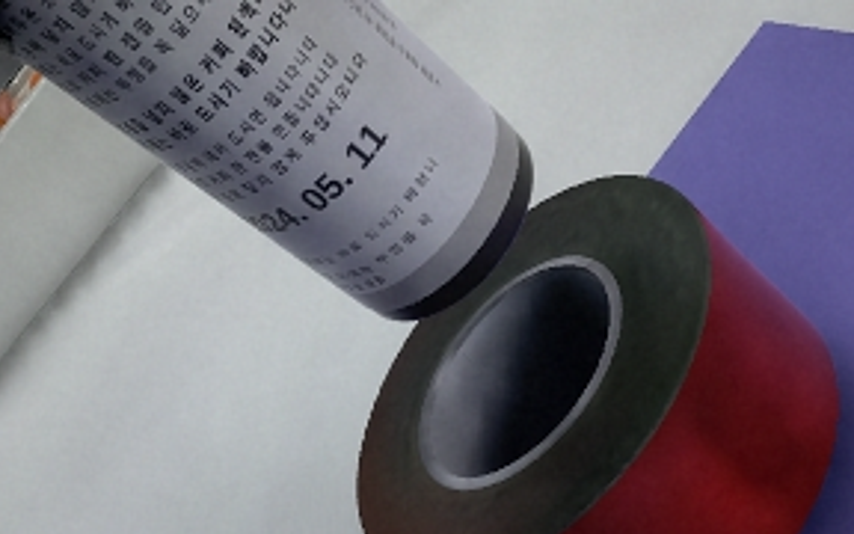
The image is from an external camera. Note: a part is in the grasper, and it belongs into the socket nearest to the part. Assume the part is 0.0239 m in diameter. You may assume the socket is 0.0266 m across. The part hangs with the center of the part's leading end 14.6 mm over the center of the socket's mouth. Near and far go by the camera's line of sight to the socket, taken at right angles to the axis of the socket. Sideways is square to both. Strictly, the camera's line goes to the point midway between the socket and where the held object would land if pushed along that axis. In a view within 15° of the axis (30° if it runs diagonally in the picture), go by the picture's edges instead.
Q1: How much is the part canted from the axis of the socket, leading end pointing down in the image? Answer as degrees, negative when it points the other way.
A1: -1
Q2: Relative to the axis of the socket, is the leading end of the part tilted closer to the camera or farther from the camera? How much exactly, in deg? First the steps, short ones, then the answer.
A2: Leading end at (453,230)
30 mm back along its center line: (230,45)
If it were straight, that would be at (225,36)
The difference has a component of 7.7 px closer to the camera
At about 2.8 px/mm, that's 7.7 / 2.8 = 2.8 mm
Its back end leans asin(2.8 / 30) = 5° that way, so its leading end points farther from the camera
=> 5 degrees farther
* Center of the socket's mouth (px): (513,369)
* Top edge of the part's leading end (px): (523,139)
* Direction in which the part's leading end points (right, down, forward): [0.64, 0.43, 0.64]
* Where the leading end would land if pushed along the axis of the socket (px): (544,307)
